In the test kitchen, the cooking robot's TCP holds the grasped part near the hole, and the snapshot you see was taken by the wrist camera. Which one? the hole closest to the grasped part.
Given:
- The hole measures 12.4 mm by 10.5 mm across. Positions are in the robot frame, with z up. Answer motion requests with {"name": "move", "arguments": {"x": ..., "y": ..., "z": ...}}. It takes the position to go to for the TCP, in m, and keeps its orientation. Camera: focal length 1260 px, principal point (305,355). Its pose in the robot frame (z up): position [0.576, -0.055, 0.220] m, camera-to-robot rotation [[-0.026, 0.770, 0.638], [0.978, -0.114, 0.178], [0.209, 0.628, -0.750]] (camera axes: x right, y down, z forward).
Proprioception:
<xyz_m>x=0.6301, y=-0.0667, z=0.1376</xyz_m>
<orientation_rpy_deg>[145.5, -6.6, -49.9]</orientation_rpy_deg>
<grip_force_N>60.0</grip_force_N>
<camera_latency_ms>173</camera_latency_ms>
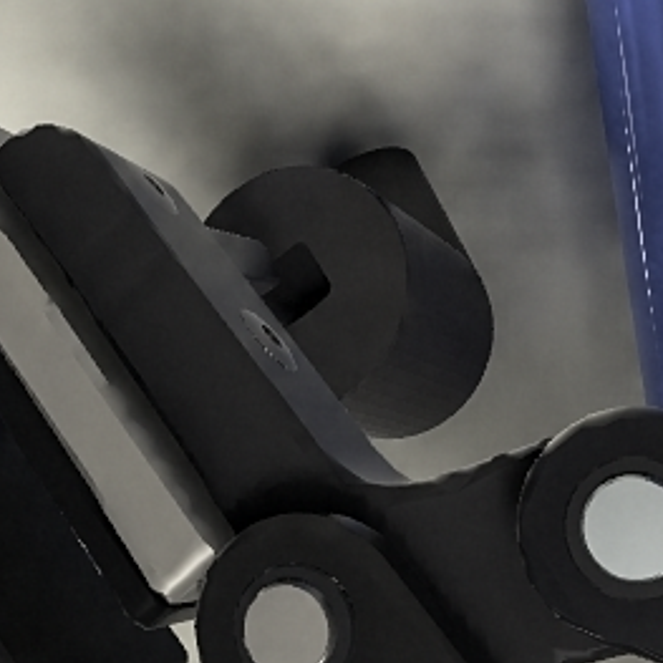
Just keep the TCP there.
{"name": "move", "arguments": {"x": 0.6301, "y": -0.0667, "z": 0.1376}}
